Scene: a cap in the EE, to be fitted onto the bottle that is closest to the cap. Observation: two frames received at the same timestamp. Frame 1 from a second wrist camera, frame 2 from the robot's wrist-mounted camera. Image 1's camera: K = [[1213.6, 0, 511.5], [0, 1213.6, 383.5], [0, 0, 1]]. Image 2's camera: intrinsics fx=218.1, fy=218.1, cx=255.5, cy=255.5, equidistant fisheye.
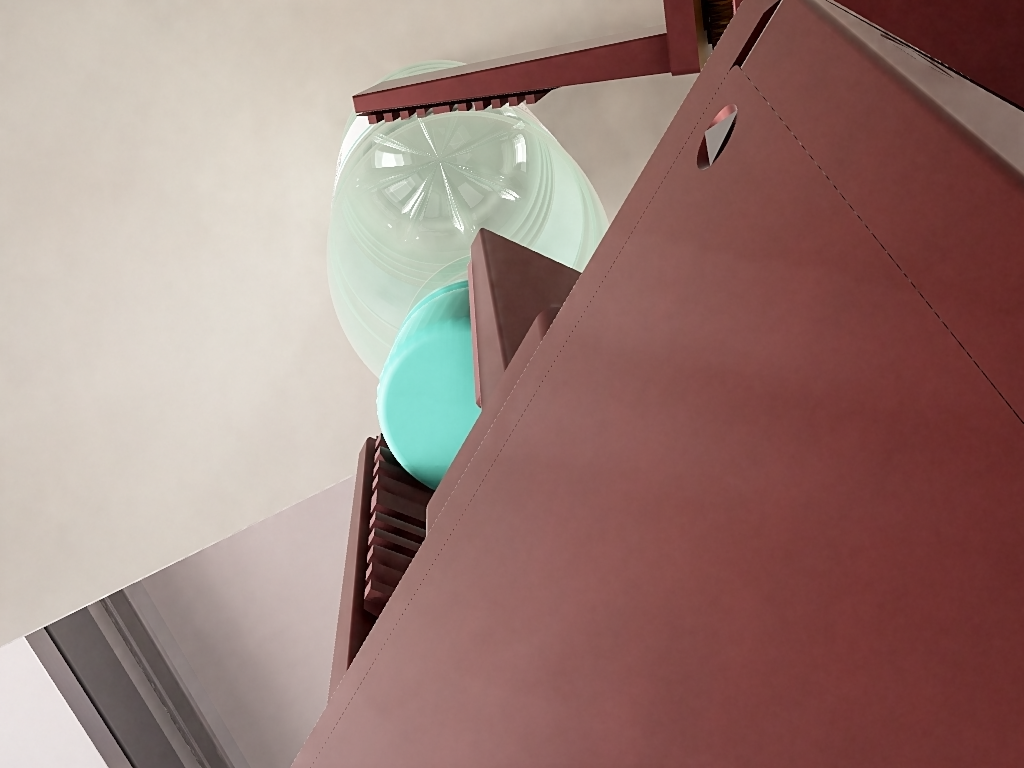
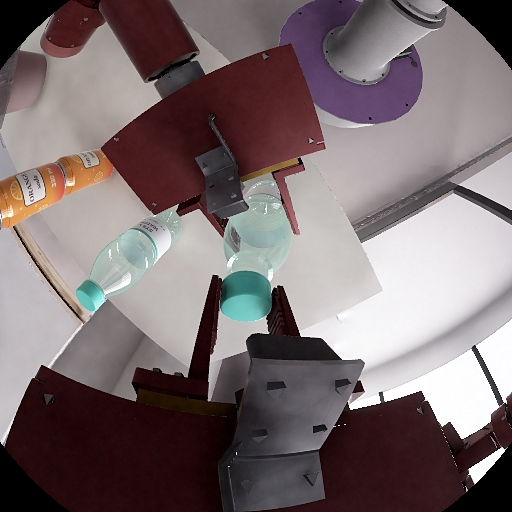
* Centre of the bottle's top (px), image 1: (496, 344)
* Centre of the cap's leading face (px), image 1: (491, 369)
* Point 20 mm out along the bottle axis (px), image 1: (507, 382)
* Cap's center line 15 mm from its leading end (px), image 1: (478, 410)
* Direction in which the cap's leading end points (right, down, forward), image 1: [0.12, -0.43, 0.90]
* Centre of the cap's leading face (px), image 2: (245, 288)
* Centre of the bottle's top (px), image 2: (249, 271)
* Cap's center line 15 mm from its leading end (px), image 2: (245, 306)
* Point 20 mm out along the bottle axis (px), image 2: (245, 289)
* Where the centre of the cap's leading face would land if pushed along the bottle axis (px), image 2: (249, 274)
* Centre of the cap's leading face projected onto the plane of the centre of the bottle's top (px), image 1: (483, 340)
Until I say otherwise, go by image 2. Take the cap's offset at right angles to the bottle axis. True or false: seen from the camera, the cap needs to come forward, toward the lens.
True
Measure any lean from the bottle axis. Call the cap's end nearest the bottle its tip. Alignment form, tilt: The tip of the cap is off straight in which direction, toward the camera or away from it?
The tip is off straight by 10° toward the camera.
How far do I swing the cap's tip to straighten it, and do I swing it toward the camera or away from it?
10°, away from the camera
